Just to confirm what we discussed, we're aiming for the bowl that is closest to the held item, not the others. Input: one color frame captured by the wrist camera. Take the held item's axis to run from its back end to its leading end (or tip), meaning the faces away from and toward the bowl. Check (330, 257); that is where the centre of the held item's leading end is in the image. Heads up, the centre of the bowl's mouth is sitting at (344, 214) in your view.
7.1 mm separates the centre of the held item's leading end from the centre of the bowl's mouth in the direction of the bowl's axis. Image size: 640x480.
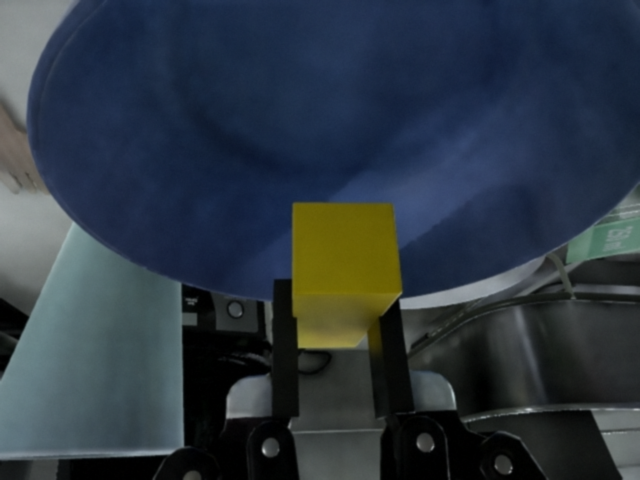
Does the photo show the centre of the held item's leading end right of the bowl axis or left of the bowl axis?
Left
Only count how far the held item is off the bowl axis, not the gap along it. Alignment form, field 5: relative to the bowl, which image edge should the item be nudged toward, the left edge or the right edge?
Right edge
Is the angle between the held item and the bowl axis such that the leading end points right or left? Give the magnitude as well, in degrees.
1° right
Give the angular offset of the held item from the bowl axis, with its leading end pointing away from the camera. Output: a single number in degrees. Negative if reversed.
-4
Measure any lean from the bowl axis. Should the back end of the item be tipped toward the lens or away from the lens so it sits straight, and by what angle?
Toward the lens, 4°
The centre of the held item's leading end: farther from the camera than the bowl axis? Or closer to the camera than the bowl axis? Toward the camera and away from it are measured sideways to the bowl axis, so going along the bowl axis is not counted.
Farther
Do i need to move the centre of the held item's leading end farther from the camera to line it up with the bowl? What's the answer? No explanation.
No
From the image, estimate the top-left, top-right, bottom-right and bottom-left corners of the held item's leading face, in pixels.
(292, 201), (393, 201), (352, 290), (293, 291)
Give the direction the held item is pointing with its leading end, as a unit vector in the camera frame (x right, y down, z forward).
[-0.02, -0.92, 0.39]
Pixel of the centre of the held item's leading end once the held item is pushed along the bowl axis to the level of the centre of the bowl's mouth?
(329, 239)
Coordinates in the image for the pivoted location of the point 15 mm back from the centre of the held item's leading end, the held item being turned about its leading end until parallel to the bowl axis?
(332, 299)
